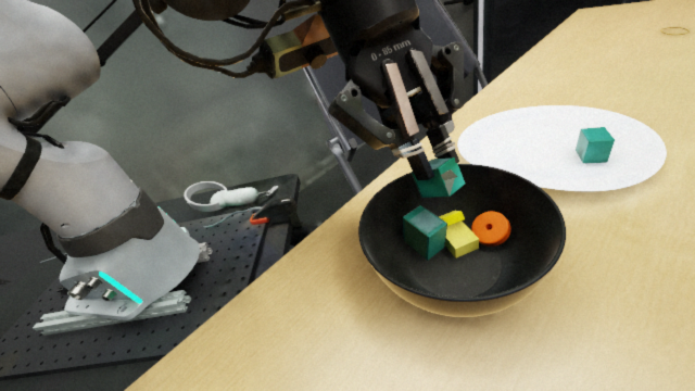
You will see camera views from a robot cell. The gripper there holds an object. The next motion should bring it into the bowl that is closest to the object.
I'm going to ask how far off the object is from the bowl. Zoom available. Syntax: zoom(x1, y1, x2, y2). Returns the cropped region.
zoom(210, 31, 570, 391)
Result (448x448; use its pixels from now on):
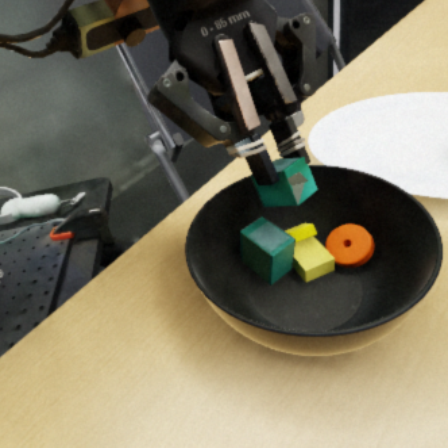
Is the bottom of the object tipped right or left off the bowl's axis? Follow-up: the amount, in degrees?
Right, 16 degrees
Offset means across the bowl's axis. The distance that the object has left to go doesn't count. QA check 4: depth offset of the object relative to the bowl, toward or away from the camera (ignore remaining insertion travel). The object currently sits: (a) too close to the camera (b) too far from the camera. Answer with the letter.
b
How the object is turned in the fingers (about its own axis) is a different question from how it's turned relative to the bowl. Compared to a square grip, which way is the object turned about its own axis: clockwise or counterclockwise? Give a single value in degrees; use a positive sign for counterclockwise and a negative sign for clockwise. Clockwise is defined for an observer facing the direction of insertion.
14
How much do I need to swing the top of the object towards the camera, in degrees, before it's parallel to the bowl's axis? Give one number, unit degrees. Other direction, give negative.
18
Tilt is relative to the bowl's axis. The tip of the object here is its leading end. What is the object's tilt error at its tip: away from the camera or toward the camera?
The tip is off by 18° toward the camera.
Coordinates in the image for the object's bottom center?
(290,198)
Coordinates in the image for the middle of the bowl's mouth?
(298,230)
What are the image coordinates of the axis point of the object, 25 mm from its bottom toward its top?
(279,169)
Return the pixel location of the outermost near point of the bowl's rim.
(306,331)
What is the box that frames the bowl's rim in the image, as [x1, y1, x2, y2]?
[188, 166, 437, 330]
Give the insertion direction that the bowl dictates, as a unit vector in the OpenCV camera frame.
[0.25, 0.77, 0.59]
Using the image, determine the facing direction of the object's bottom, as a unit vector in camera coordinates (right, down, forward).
[0.43, 0.88, 0.22]
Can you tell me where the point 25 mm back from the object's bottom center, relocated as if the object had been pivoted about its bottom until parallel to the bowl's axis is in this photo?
(288,172)
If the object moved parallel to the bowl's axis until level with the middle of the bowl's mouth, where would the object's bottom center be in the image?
(291,209)
